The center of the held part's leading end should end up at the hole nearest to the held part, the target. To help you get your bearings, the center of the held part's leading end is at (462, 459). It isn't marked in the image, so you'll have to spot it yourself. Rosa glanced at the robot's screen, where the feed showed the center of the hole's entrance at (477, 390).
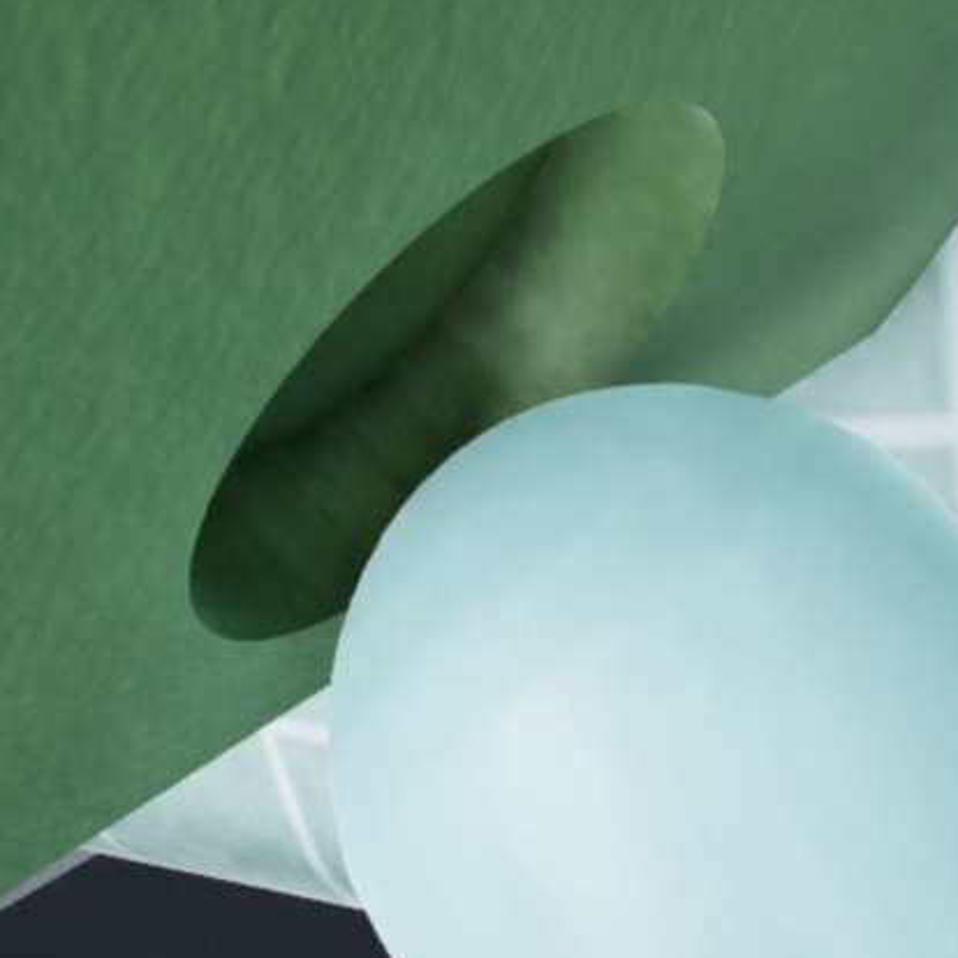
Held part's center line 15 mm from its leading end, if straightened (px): (684, 689)

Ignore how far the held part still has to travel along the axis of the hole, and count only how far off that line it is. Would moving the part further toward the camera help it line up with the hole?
Yes

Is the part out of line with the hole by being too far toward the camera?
No
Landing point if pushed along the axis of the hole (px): (449, 447)
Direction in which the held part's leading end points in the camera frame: [-0.62, -0.76, 0.20]

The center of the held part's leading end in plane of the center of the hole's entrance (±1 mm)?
Yes

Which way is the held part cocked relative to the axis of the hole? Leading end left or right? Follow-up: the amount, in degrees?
6.1° right

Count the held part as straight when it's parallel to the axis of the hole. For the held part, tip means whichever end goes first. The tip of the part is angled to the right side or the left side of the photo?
It is angled to the right side.

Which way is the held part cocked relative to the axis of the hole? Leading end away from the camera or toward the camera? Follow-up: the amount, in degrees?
3.7° toward

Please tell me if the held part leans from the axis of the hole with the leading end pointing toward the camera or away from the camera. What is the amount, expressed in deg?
3.7° toward

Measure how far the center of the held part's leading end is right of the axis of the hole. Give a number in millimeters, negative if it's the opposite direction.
-3

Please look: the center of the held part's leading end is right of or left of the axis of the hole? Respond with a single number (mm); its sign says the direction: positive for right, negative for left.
-3
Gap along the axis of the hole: 1 mm
